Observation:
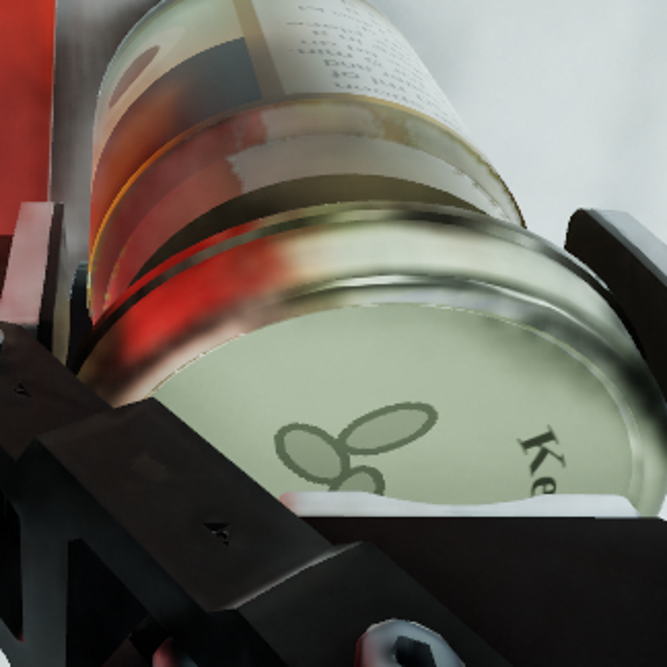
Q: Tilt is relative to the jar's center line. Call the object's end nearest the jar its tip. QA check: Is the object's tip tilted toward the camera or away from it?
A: The tip is tilted 6° toward the camera.

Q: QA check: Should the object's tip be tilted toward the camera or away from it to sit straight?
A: The tip should be tilted 6° away from the camera.

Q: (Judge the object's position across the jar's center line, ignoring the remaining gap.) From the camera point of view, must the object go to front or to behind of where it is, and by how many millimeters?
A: To behind, 6.3 mm

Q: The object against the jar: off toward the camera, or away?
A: toward the camera

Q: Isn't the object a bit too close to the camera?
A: Yes
